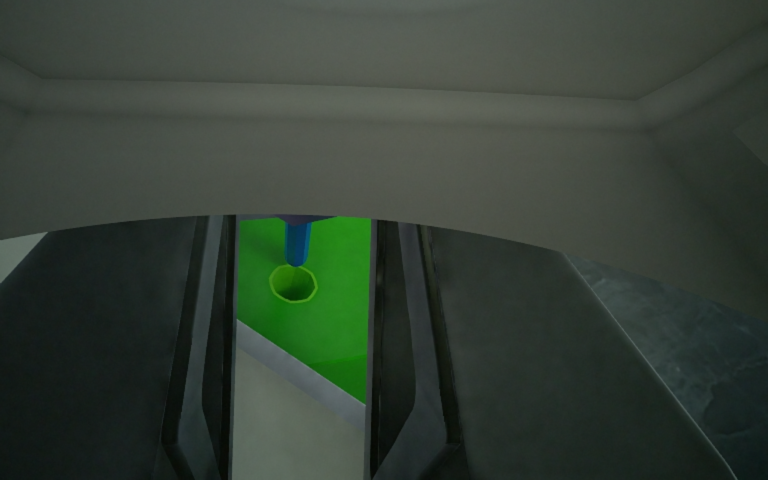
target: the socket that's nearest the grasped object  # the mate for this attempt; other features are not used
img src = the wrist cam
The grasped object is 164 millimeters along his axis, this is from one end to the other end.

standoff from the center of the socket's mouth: 4 mm
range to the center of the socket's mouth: 17.6 cm
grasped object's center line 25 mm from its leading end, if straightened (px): (317, 182)
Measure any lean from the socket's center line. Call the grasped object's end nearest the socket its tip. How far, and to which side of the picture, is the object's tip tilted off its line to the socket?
3° to the right
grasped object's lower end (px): (295, 259)
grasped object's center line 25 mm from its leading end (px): (298, 220)
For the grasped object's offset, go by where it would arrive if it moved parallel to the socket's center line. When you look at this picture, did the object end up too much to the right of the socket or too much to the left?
left
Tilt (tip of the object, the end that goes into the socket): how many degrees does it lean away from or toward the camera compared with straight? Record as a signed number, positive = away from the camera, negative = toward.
23°
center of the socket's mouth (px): (293, 283)
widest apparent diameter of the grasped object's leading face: 20 px
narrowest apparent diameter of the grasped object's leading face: 19 px
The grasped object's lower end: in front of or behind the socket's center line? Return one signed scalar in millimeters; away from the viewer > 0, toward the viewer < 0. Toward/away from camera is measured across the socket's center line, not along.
4
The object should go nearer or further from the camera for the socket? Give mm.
Nearer, 4 mm.
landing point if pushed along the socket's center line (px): (292, 269)
